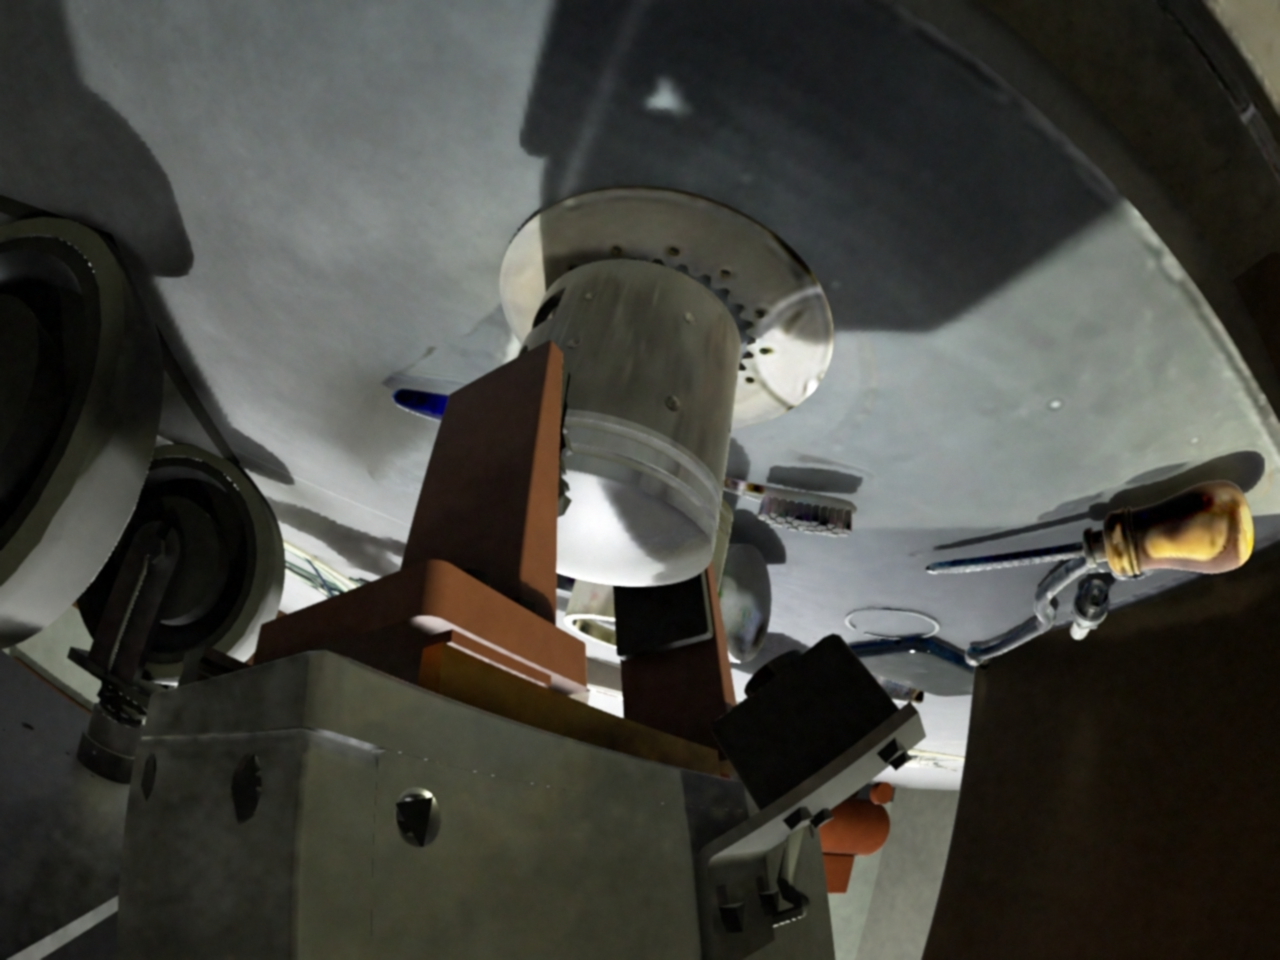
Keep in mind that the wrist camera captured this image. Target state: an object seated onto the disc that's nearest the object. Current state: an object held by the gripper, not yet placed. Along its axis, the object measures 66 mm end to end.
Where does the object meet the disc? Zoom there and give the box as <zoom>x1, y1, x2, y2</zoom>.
<zoom>320, 170, 900, 750</zoom>
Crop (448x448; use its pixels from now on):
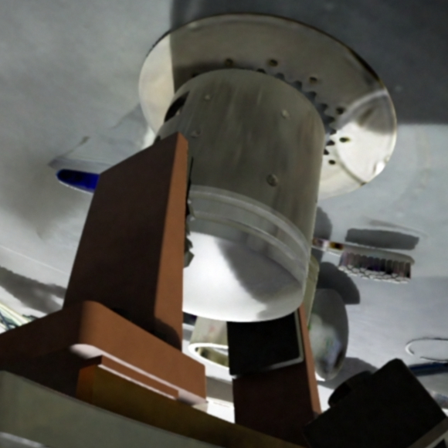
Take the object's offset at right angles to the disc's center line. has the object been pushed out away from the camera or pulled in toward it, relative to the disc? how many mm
pulled in toward the camera, 1.0 mm
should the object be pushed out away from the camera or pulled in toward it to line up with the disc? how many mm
pushed out away from the camera, 1.0 mm
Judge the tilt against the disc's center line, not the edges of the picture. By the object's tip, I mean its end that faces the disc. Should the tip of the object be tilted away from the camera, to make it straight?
No
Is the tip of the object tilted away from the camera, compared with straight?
Yes
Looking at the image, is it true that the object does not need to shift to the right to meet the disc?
No
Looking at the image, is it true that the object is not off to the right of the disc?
Yes
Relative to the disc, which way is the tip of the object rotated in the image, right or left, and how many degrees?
Left, 2 degrees
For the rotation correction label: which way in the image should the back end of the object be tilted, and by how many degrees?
Left, 2°
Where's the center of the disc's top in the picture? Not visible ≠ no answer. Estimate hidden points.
(262, 125)
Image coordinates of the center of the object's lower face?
(245, 131)
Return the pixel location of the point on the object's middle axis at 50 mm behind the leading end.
(212, 252)
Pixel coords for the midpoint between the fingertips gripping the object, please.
(210, 230)
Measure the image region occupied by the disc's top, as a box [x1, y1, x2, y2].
[139, 14, 396, 200]
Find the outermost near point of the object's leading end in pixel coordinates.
(263, 72)
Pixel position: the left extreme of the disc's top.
(137, 88)
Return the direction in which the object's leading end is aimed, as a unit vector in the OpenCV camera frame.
[0.19, -0.85, 0.49]
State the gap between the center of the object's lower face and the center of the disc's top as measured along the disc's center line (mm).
6.2 mm
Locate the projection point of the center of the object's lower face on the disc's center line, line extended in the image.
(258, 137)
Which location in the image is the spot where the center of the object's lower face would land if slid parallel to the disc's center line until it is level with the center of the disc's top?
(249, 119)
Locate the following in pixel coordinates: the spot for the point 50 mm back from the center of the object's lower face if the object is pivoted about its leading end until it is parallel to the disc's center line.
(204, 254)
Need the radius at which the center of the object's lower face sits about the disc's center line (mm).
5.3 mm
